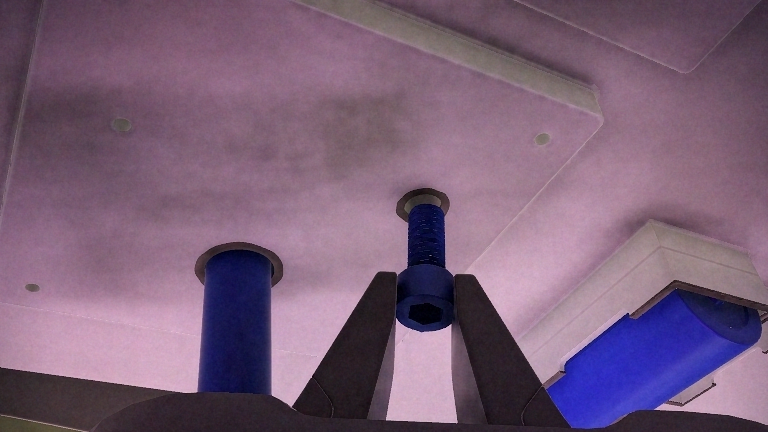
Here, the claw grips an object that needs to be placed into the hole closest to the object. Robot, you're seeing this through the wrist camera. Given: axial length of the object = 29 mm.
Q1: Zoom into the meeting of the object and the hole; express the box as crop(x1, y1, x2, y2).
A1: crop(320, 120, 540, 340)
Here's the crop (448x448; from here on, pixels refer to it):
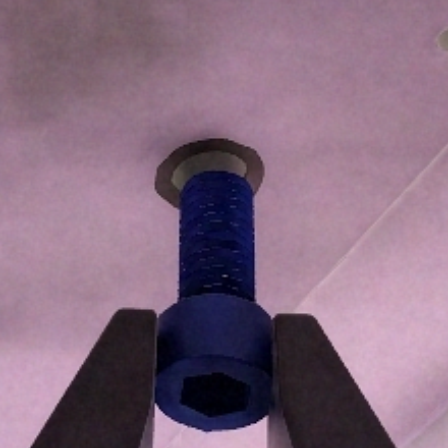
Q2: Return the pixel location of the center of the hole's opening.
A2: (209, 177)
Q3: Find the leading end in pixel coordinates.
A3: (216, 192)
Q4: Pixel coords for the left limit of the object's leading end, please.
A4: (180, 195)
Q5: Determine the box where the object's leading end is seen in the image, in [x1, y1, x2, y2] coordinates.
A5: [180, 166, 253, 217]
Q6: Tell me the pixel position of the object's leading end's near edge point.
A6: (212, 165)
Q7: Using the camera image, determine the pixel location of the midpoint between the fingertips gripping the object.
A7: (201, 346)
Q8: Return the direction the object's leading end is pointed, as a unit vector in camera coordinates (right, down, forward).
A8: [0.06, -0.71, 0.70]
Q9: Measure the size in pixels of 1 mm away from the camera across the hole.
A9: 5.7
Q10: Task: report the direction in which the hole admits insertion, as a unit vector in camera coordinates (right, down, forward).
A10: [-0.10, -0.75, 0.65]
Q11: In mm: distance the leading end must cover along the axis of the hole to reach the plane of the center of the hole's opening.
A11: 3.9 mm
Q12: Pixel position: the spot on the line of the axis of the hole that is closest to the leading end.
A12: (214, 202)
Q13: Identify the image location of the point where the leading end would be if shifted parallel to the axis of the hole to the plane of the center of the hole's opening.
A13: (212, 166)
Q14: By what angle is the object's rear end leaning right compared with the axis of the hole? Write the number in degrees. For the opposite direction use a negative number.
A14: -8.5
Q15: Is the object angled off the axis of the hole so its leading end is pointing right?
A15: Yes
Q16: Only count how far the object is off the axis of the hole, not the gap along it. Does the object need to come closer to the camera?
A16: No.
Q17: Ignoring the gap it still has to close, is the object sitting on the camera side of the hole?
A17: Yes
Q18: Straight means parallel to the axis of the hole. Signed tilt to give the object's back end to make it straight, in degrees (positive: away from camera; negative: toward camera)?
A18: +5.0°
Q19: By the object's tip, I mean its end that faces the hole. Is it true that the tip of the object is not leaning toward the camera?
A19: Yes
